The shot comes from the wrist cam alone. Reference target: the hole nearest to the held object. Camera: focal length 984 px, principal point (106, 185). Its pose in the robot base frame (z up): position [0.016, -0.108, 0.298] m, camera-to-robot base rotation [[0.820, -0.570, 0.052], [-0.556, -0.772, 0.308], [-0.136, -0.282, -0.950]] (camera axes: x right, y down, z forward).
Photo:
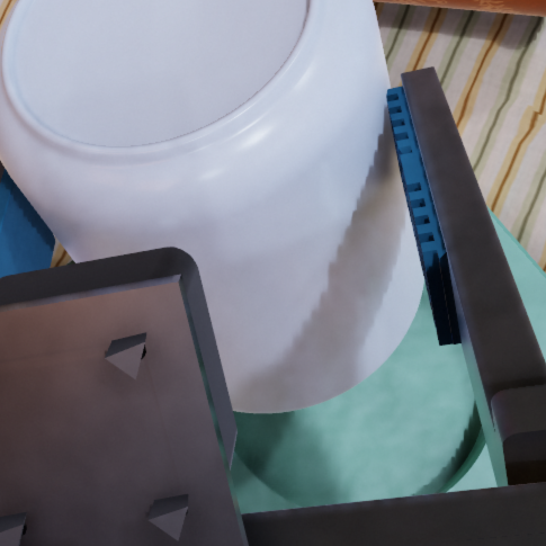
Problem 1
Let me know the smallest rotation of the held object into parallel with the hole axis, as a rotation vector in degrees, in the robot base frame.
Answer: [20, 1, 0]
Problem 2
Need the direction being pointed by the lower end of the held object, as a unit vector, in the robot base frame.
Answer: [0.02, -0.35, -0.94]
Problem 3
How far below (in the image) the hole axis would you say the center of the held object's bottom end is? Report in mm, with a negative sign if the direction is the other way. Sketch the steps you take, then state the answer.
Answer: Lower end at (268, 270), hole at (350, 370)
Gap along the axis ≈ 33.9 mm
Pushed straight in, it lands at (266, 294)
Its miss has a component of 78.3 px up in the image
Scale that way ≈ 3.59 px/mm
Offset = 78.3 / 3.59 = 21.8 mm
So: -21.8
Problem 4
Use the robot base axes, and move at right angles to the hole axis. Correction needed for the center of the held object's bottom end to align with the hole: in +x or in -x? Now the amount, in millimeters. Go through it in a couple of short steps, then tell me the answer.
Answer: Move right ≈ 22.0 mm, along [0.83, -0.56, 0.00]
Move down in the image ≈ 21.8 mm, along [-0.56, -0.83, 0.00]
x: 22.0 × 0.83 + 21.8 × -0.56 = 6.1 mm
So: +x, 6.1 mm
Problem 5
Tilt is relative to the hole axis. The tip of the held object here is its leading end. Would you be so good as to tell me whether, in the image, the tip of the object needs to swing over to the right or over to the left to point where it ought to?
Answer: It needs to swing 12° over to the left.
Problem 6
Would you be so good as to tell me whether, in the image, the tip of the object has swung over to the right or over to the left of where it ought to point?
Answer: It has swung 12° over to the right.
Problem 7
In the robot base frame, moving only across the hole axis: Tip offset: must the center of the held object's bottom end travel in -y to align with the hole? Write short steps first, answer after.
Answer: Move right ≈ 22.0 mm, along [0.83, -0.56, 0.00]
Move down in the image ≈ 21.8 mm, along [-0.56, -0.83, 0.00]
y: 22.0 × -0.56 + 21.8 × -0.83 = -30.4 mm
So: Yes
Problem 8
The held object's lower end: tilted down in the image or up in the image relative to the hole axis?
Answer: Down
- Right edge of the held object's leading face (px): (424, 250)
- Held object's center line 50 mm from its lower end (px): (219, 162)
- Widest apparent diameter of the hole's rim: 297 px
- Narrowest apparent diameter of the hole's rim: 279 px
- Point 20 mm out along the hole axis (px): (358, 362)
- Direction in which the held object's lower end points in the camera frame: [0.34, 0.52, 0.78]
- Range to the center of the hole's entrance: 28.3 cm
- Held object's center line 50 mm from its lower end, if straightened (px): (273, 220)
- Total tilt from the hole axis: 20 degrees
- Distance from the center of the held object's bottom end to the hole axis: 31.0 mm
